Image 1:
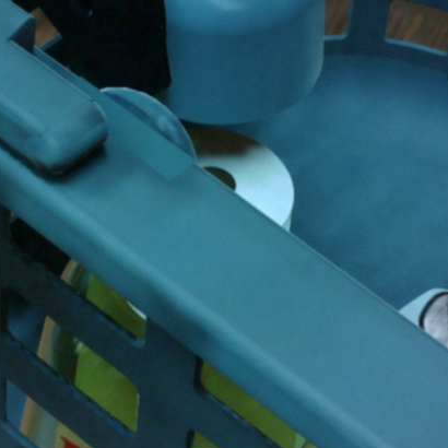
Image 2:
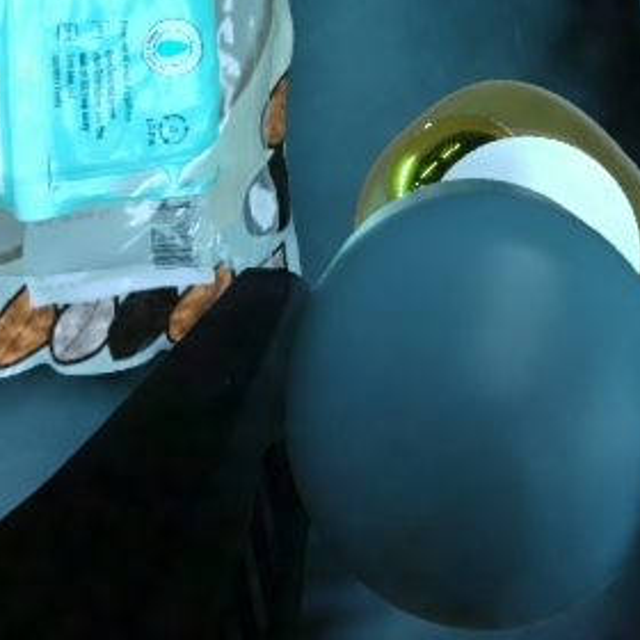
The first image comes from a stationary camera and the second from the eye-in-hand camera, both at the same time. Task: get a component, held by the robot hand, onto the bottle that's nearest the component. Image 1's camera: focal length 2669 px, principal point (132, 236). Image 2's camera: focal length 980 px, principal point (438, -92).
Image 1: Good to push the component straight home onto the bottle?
No. Swing the component's back end 5° to the right, pivoting on its leading end. Move the component 0.20 cm to the right and 1.12 cm nearer to the camera. Then guide it straight on.
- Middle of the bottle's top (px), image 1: (212, 183)
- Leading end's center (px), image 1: (219, 54)
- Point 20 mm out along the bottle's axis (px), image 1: (225, 99)
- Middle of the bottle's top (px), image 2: (528, 250)
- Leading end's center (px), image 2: (474, 350)
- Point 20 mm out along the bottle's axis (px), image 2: (537, 255)
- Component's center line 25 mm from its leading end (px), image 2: (486, 417)
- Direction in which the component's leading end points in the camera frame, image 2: [0.00, 0.23, 0.97]
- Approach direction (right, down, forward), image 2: [0.04, 0.31, 0.95]
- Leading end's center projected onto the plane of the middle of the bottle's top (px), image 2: (475, 331)
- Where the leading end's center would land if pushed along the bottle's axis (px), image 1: (207, 134)
